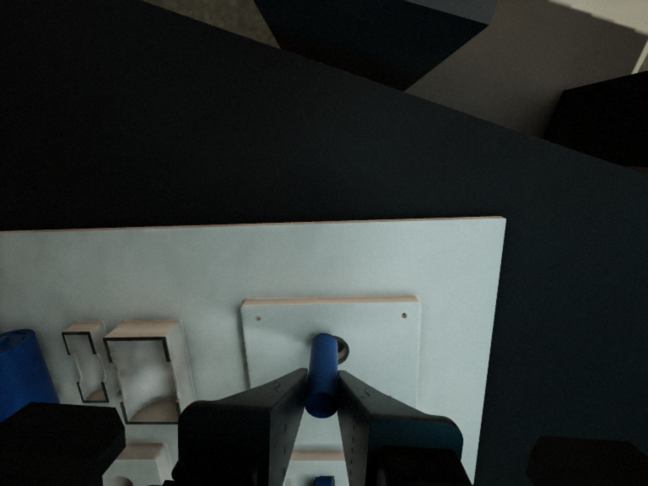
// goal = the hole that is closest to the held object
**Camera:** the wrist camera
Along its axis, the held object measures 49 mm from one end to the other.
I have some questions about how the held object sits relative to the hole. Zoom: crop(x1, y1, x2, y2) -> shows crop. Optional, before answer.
crop(260, 310, 380, 430)
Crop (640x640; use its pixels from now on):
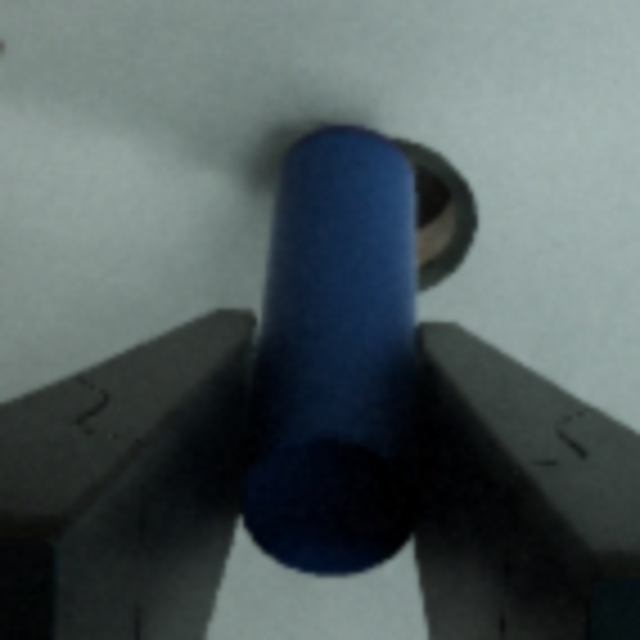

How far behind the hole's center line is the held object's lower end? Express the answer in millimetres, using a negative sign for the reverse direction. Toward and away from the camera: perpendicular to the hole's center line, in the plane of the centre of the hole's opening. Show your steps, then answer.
Leading end at (345, 182), hole at (384, 217)
Gap along the axis ≈ 5.3 mm
Pushed straight in, it lands at (346, 156)
Its miss has a component of 59.4 px toward the viewer
Scale that way ≈ 7.27 px/mm
Offset = 59.4 / 7.27 = 8.2 mm
Final answer: -8.2

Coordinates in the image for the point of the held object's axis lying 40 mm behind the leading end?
(331, 433)

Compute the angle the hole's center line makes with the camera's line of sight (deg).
35°

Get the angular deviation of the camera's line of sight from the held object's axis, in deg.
34°

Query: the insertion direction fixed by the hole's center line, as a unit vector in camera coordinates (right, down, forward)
[0.03, -0.29, 0.96]

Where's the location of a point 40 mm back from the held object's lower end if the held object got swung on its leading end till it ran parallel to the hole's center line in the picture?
(331, 431)

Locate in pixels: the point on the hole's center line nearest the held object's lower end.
(384, 245)
